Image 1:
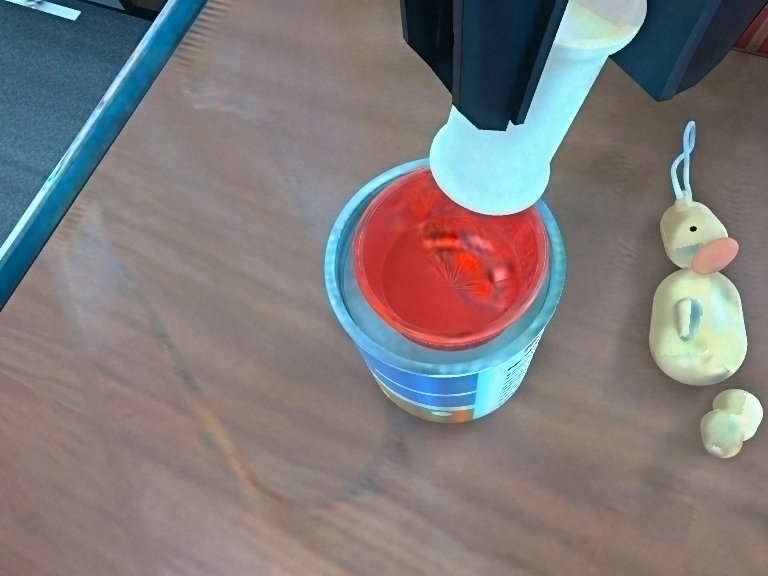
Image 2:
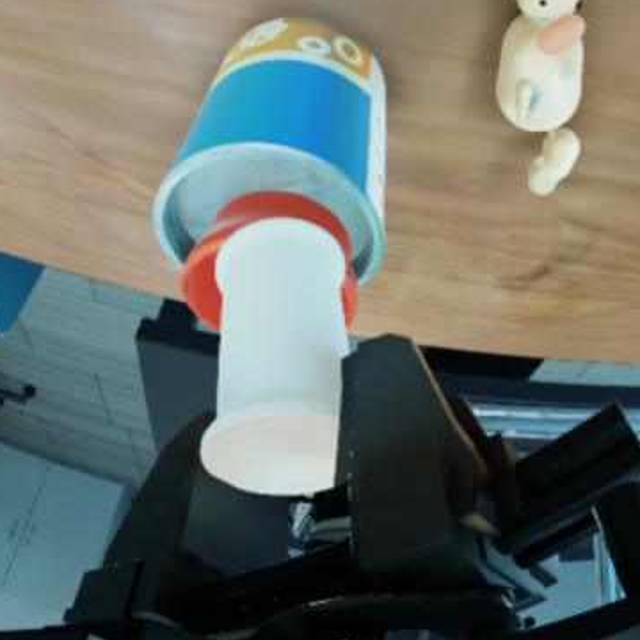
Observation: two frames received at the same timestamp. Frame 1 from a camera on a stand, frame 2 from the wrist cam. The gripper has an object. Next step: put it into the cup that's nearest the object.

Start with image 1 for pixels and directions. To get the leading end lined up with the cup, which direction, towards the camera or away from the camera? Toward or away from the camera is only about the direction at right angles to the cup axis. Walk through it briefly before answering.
Image 1: leading end at (488, 165), cup at (448, 246)
Image 2: leading end at (280, 267), cup at (267, 302)
Let g be the gap along the axis, d the offset away from image 1's camera, and s the offset to the right in image 1
s ≈ 9.0 mm
In image 1 it looks 19.1 mm out along the axis: 0.44 g + 0.9 d - 0.06 s = 19.1
In image 2 it looks -8.4 mm out along the axis: 0.81 g - 0.55 d - 0.22 s = -8.4
Solving: g = 5.2 mm, d = 19.3 mm
Answer: towards
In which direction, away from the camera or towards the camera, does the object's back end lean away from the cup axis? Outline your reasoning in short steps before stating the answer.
Leading end at (488, 165)
10 mm back along its center line: (499, 138)
If it were straight, that would be at (490, 141)
The difference has a component of 3.3 px away from the camera
At about 3.67 px/mm, that's 3.3 / 3.67 = 0.9 mm
Its back end leans asin(0.9 / 10) = 5° that way, so its leading end points towards the camera
Answer: away
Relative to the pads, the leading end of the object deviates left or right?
right
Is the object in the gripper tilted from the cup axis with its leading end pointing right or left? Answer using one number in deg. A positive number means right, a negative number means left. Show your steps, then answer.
Leading end at (488, 165)
10 mm back along its center line: (499, 138)
If it were straight, that would be at (490, 141)
The difference has a component of 9.6 px right
At about 4.45 px/mm, that's 9.6 / 4.45 = 2.2 mm
Its back end leans asin(2.2 / 10) = 13° that way, so its leading end points left
Answer: -13
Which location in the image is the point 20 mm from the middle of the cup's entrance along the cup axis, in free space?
(446, 205)
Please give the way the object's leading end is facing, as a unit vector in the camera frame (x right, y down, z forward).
[-0.10, 0.44, 0.89]
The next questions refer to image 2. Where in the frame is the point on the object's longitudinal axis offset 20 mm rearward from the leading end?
(283, 333)
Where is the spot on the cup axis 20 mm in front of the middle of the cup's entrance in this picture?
(252, 367)
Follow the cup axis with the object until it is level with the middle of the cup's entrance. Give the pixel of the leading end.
(283, 251)
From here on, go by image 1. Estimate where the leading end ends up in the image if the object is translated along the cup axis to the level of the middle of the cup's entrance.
(487, 177)
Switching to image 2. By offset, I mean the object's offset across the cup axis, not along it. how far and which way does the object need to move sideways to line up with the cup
1.2 mm left
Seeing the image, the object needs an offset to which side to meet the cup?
The left
